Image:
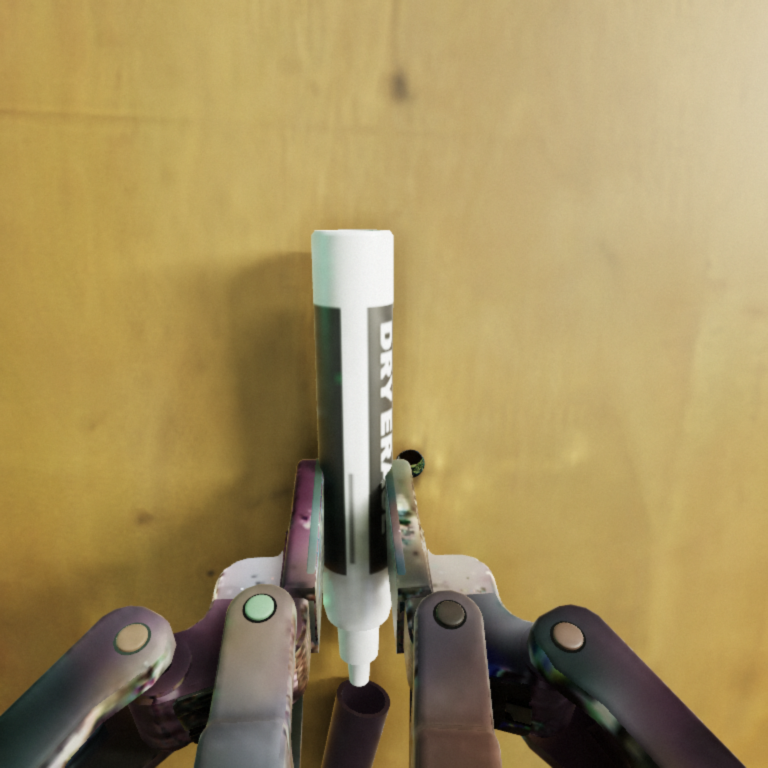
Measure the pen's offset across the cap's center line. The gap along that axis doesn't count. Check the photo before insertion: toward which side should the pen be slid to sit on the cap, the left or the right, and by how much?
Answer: The right, 2.2 mm
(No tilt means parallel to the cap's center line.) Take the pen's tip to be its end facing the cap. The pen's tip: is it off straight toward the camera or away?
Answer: Away, by 6°.
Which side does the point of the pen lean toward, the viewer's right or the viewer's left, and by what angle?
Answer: The viewer's right, 12°
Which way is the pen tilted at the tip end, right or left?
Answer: Right
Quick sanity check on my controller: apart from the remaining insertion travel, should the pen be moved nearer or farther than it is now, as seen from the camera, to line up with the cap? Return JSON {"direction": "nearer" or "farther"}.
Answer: {"direction": "farther"}
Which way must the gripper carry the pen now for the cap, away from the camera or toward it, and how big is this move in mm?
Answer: Away from the camera, 1.5 mm.
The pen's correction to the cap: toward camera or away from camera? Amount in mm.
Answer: Away from camera, 1.5 mm.
